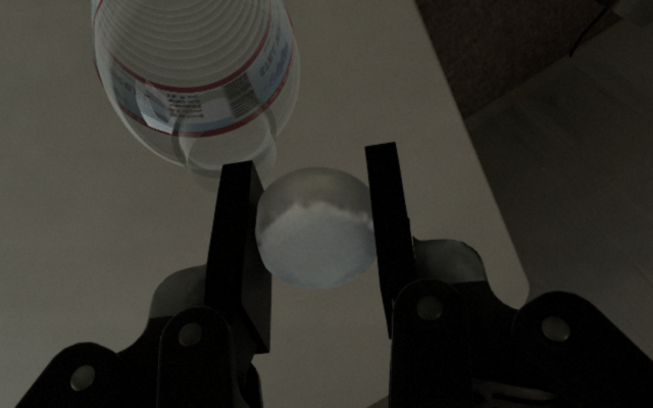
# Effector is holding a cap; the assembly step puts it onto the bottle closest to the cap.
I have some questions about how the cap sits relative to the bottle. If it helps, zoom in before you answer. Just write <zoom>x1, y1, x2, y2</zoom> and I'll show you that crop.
<zoom>110, 60, 410, 360</zoom>
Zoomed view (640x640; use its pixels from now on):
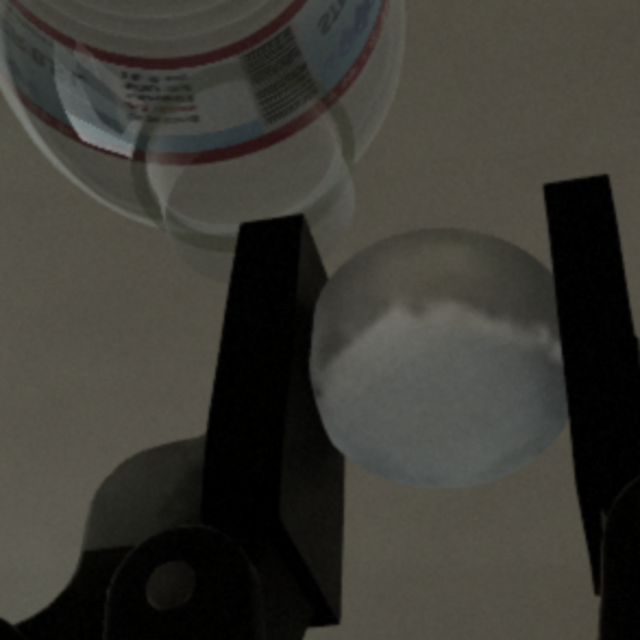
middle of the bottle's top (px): (262, 212)
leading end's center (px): (442, 331)
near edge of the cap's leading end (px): (412, 227)
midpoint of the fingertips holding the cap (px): (435, 254)
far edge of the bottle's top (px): (292, 278)
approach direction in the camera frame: [-0.32, -0.65, 0.69]
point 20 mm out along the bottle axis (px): (299, 325)
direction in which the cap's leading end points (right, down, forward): [-0.02, -0.62, 0.78]
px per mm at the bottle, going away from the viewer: 6.8
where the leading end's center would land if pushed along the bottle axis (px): (390, 216)
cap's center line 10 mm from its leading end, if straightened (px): (471, 395)
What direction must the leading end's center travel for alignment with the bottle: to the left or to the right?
left
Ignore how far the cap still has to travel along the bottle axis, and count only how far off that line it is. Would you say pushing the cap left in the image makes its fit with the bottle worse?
No
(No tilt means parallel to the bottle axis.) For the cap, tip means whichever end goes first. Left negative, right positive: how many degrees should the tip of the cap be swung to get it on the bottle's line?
-16°
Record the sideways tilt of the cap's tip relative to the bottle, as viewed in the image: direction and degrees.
Right, 16°
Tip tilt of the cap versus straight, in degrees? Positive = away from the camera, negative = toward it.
+9°
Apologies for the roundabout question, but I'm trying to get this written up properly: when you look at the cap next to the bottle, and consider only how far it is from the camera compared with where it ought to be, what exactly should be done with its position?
Move it closer to the camera
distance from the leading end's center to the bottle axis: 16.0 mm
